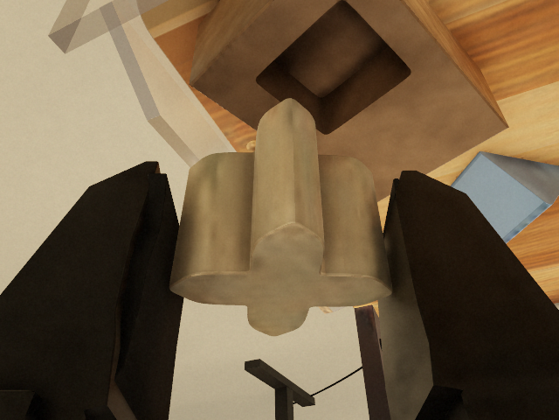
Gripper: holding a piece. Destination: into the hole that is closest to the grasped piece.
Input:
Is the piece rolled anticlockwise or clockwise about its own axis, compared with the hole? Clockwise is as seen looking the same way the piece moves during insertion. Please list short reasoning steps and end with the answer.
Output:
Across its leading end, its midline runs from [233, 201] to [337, 137]
Matched to the hole, that would run from [236, 203] to [333, 134]
So it's rolled about 4° clockwise
Final answer: clockwise
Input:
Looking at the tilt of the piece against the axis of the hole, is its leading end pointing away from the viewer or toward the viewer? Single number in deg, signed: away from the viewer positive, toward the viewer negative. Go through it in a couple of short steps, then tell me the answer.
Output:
Leading end at [281, 171]
20 mm back along its center line: [281, 265]
If it were straight, that would be at [284, 266]
The difference has a component of 1.2 px toward the viewer
At about 3.36 px/mm, that's 1.2 / 3.36 = 0.4 mm
Its tail end leans asin(0.4 / 20) = 1° that way, so its leading end points away from the viewer
Final answer: 1
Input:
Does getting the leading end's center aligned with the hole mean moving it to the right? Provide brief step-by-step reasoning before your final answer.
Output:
Leading end at [281, 171], hole at [333, 76]
Gap along the axis ≈ 28.6 mm
Pushed straight in, it lands at [277, 76]
Its miss has a component of 55.4 px to the left
Scale that way ≈ 4.52 px/mm
Offset = 55.4 / 4.52 = 12.3 mm
Final answer: yes
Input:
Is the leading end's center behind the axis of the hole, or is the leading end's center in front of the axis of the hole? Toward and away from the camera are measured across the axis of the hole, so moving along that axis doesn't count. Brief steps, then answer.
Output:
Leading end at [281, 171], hole at [333, 76]
Gap along the axis ≈ 28.6 mm
Pushed straight in, it lands at [277, 76]
Its miss has a component of 6.9 px toward the viewer
Scale that way ≈ 3.79 px/mm
Offset = 6.9 / 3.79 = 1.8 mm
Final answer: in front
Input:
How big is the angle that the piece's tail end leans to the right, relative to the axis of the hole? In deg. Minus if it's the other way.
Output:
-1
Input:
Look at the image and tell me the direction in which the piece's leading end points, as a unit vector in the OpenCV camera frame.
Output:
[0.00, -0.78, 0.63]
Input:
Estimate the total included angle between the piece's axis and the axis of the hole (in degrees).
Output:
2
